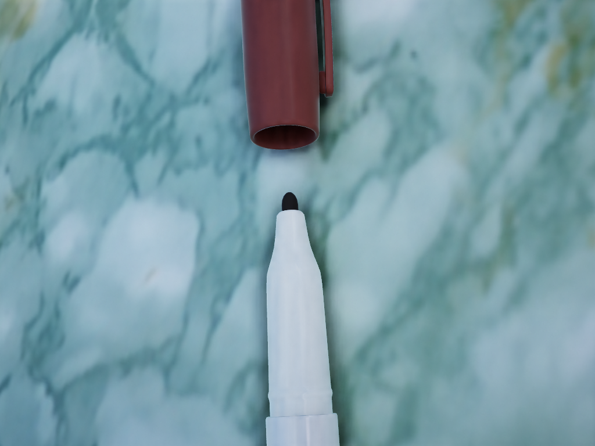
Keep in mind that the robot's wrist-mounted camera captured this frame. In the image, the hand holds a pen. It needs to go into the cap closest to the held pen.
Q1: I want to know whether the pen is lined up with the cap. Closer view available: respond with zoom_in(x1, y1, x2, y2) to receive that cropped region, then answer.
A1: zoom_in(120, 20, 490, 390)
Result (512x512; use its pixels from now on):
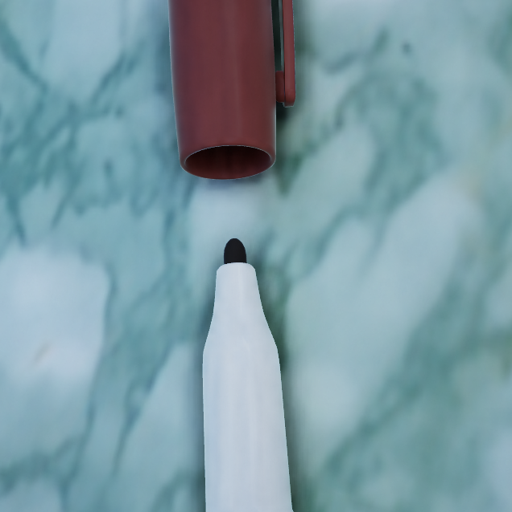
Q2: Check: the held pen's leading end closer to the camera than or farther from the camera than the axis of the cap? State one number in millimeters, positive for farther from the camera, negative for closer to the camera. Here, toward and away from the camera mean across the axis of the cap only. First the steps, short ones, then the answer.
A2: Leading end at [234, 238], cap at [228, 162]
Gap along the axis ≈ 8.0 mm
Pushed straight in, it lands at [230, 170]
Its miss has a component of 7.2 px farther from the camera
Scale that way ≈ 3.4 px/mm
Offset = 7.2 / 3.4 = 2.1 mm
Answer: +2.1
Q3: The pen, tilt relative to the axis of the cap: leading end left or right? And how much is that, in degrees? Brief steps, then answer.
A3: Leading end at [234, 238]
20 mm back along its center line: [244, 420]
If it were straight, that would be at [243, 420]
The difference has a component of 0.3 px right
At about 9.61 px/mm, that's 0.3 / 9.61 = 0.0 mm
Its back end leans asin(0.0 / 20) = 0° that way
Answer: 0 degrees
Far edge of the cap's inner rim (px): [228, 178]
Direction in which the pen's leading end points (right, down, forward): [-0.06, -0.96, 0.26]
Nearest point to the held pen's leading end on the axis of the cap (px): [231, 232]
